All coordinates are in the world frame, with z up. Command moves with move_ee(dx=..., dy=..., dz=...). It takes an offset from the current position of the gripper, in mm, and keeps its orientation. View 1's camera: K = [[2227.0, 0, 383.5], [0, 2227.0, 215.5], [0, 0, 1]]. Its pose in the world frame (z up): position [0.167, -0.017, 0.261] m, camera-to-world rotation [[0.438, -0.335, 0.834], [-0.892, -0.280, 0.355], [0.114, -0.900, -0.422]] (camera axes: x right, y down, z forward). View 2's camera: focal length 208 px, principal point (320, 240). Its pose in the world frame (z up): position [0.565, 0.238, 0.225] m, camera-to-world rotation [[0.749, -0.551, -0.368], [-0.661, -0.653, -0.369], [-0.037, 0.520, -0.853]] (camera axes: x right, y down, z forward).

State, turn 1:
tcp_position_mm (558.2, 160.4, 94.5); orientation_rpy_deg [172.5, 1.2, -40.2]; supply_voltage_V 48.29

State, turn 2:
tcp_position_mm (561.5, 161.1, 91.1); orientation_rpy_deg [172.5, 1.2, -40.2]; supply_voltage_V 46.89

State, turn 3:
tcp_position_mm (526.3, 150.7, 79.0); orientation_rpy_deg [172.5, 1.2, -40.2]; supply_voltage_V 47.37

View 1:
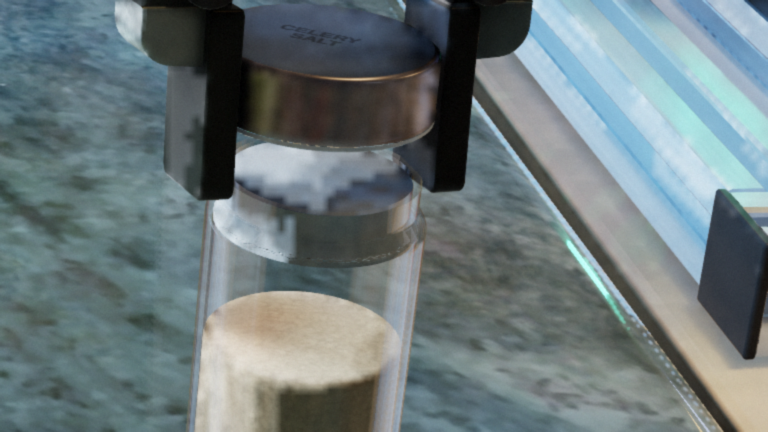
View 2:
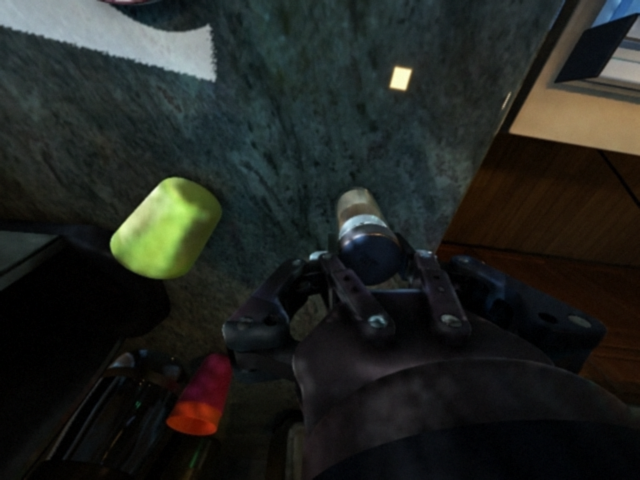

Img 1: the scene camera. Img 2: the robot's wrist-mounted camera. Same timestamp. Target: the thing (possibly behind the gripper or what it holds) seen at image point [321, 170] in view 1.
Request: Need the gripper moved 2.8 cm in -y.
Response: move_ee(dx=0.0, dy=-28.0, dz=0.0)
